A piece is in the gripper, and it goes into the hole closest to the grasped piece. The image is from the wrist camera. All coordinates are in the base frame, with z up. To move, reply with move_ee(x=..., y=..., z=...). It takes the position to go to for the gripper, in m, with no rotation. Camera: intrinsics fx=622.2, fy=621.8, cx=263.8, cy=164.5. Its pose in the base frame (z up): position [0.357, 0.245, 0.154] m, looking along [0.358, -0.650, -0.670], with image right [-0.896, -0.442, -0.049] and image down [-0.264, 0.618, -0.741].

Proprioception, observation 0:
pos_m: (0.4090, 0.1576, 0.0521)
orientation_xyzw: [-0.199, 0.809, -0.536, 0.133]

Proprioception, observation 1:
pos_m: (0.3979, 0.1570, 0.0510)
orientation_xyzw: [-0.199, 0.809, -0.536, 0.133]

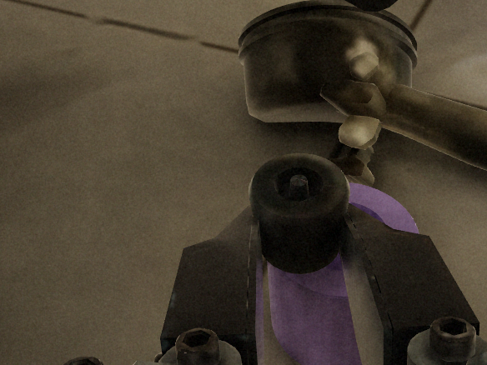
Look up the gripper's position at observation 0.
(0.4090, 0.1576, 0.0521)
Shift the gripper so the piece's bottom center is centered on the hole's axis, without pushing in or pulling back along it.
move_ee(x=0.3945, y=0.1388, z=0.0510)
